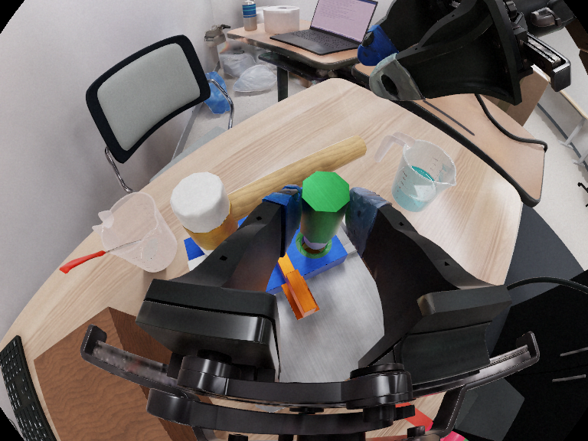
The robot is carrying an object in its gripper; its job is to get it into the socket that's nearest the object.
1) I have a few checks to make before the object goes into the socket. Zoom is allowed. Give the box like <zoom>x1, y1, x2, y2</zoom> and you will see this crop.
<zoom>260, 160, 370, 270</zoom>
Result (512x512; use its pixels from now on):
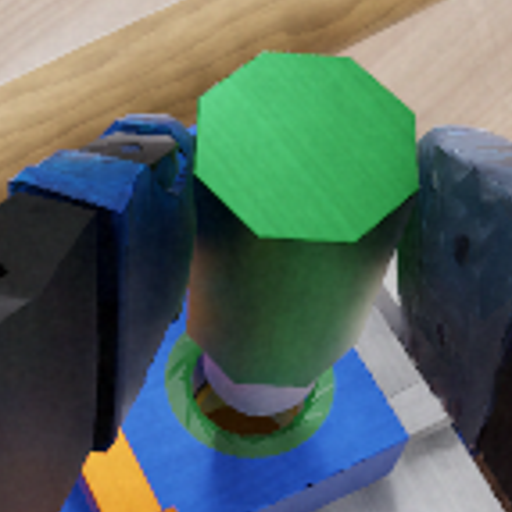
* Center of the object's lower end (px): (259, 370)
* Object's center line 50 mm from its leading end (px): (294, 208)
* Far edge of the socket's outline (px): (260, 325)
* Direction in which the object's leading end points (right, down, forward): [0.01, 0.43, 0.90]
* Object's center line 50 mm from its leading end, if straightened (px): (295, 170)
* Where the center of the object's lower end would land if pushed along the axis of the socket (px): (254, 398)
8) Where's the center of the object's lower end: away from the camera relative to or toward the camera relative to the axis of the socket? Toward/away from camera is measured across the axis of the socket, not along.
Toward
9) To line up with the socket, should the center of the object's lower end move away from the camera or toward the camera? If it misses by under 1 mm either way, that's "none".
Away
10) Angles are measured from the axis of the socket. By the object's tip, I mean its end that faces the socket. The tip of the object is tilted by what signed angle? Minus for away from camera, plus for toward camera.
-6°
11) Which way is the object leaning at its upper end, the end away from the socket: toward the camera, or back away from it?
Toward the camera
